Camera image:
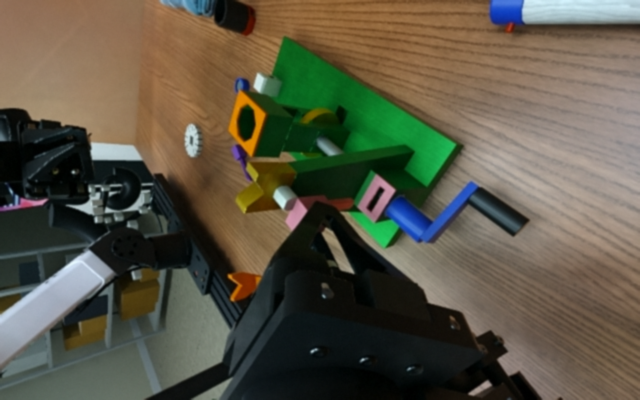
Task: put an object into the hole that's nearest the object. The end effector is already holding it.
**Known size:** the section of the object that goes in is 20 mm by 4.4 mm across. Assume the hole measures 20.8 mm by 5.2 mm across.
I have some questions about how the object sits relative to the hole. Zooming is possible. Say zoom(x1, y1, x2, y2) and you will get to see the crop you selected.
zoom(260, 140, 410, 290)
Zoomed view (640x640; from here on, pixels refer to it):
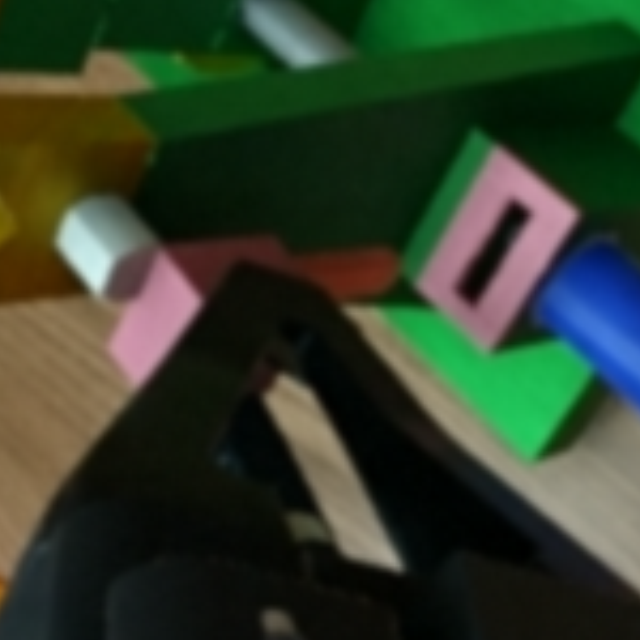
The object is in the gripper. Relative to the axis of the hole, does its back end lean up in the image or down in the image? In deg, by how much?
0 degrees
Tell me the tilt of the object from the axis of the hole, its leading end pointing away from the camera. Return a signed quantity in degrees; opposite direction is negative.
-1
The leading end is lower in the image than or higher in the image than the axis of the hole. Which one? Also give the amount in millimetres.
lower, 5.4 mm
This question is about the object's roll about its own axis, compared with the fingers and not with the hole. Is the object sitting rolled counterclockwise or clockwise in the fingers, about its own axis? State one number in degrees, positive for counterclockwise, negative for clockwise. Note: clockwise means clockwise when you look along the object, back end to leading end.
2
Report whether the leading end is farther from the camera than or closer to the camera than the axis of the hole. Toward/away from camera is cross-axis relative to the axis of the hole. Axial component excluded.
farther
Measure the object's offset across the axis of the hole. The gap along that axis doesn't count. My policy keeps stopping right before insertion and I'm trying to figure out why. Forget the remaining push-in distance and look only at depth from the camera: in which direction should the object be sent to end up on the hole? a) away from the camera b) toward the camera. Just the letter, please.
b
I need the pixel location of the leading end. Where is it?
(374, 300)
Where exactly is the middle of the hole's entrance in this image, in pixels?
(491, 251)
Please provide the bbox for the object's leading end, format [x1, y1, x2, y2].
[341, 247, 409, 350]
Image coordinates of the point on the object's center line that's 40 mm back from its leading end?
(184, 327)
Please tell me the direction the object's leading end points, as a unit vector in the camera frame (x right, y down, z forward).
[0.73, -0.07, 0.68]
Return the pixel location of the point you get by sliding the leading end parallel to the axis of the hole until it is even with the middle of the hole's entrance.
(484, 283)
